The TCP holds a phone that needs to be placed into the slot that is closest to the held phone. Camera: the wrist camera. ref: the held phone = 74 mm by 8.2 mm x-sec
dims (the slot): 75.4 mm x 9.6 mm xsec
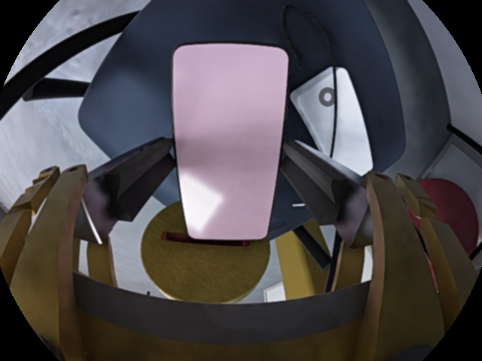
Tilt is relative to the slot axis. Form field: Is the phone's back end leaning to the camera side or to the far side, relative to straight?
The back end leans 9° to the far side.
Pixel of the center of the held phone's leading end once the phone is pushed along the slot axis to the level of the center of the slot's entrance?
(227, 240)
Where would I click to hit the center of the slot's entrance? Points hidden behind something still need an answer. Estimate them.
(204, 239)
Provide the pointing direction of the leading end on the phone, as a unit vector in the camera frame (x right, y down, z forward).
[-0.04, 0.88, 0.46]
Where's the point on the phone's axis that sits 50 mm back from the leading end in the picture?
(227, 192)
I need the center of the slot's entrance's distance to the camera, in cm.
16.8 cm
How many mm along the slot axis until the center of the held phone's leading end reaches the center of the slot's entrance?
4.2 mm
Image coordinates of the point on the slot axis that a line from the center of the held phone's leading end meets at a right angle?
(204, 237)
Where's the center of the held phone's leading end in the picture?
(227, 238)
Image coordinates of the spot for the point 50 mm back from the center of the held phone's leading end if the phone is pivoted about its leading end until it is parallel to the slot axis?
(231, 198)
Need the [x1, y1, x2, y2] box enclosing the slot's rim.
[165, 232, 244, 245]
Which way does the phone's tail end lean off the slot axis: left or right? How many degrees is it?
Left, 3 degrees
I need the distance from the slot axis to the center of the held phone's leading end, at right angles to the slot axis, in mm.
21.6 mm
